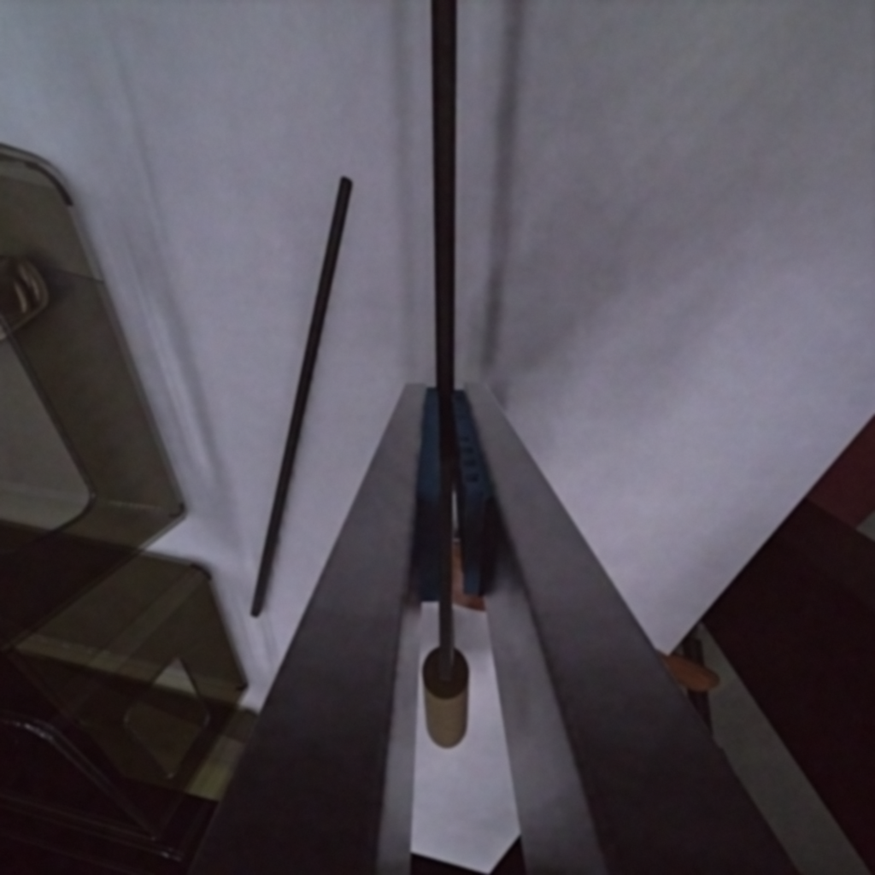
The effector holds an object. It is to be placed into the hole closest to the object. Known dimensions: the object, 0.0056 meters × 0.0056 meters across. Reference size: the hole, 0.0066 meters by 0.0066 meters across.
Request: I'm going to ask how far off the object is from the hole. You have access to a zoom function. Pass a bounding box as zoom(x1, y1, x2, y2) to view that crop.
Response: zoom(400, 620, 500, 720)
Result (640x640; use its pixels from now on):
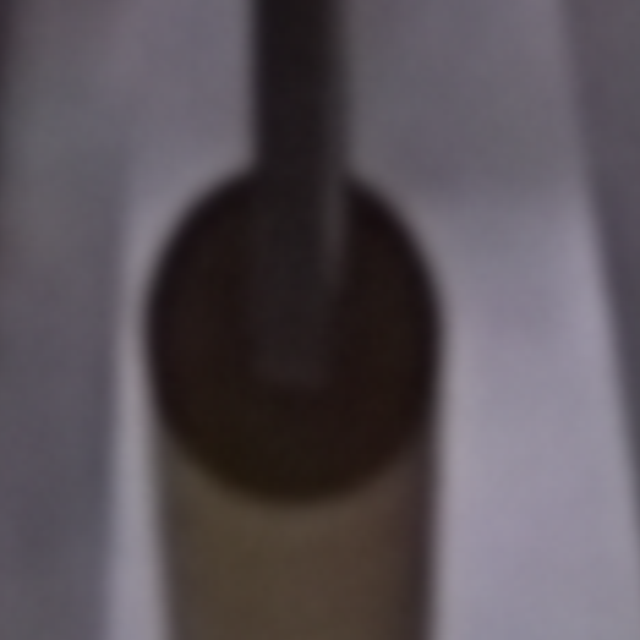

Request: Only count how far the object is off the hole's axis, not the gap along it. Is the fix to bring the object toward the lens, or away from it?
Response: Away from the lens, 2.1 mm.

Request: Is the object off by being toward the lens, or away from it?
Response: Toward the lens, 2.1 mm.

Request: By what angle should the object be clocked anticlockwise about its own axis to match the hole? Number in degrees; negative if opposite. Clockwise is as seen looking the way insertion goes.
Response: +2

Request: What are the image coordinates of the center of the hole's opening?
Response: (292, 319)

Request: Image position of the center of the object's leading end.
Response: (295, 339)

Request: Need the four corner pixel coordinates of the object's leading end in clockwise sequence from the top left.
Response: (262, 289), (337, 301), (330, 390), (252, 377)

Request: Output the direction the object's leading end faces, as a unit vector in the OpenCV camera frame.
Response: [0.01, 0.90, 0.44]

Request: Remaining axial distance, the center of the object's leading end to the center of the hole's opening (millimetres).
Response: 1.7 mm

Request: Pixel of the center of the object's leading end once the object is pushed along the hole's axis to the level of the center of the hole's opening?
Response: (295, 352)

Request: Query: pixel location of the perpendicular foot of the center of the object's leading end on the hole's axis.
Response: (291, 306)

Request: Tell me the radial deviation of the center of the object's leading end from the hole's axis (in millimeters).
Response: 2.1
